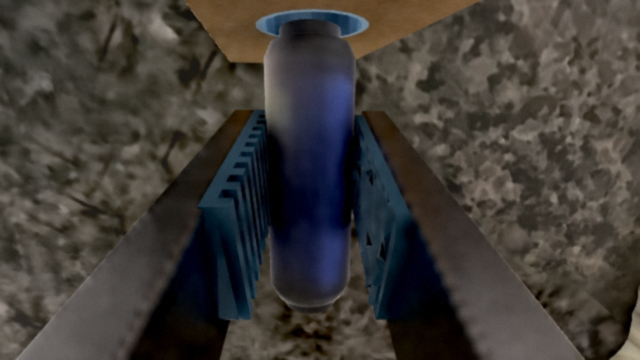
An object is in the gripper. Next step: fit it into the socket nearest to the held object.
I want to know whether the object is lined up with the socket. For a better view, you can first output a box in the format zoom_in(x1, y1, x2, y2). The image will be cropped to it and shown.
zoom_in(110, 0, 470, 360)
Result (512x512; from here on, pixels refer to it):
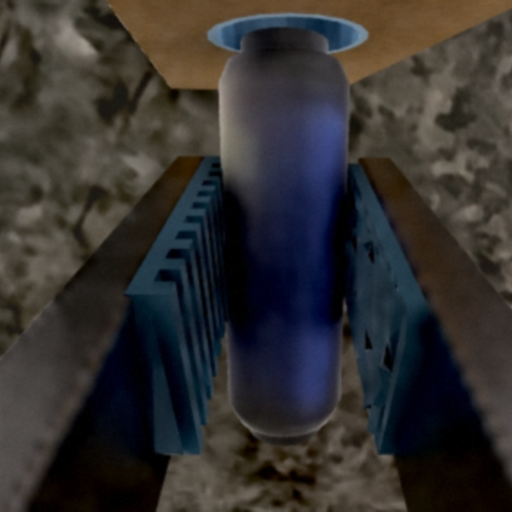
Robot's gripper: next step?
Tilt the object's rear end 4.0° away from the camera, pivoting on its leading end. Move the object 0.6 mm right. Then slide it straight in.
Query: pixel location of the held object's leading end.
[284, 43]
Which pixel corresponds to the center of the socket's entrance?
[288, 39]
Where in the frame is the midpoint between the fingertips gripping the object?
[284, 218]
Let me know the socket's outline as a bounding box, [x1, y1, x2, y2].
[216, 16, 359, 55]
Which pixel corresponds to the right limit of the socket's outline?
[359, 38]
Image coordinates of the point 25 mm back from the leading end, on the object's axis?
[284, 199]
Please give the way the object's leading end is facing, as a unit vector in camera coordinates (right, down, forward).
[0.01, -0.98, -0.20]
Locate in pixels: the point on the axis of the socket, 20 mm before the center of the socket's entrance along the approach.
[289, 167]
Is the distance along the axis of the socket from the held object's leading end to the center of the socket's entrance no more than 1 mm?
Yes
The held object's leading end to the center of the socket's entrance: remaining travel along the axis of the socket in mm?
0.5 mm
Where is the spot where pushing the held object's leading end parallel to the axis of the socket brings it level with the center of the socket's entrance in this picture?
[284, 39]
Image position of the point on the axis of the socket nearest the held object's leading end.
[288, 42]
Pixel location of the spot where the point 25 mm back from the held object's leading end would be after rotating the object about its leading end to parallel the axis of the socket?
[287, 199]
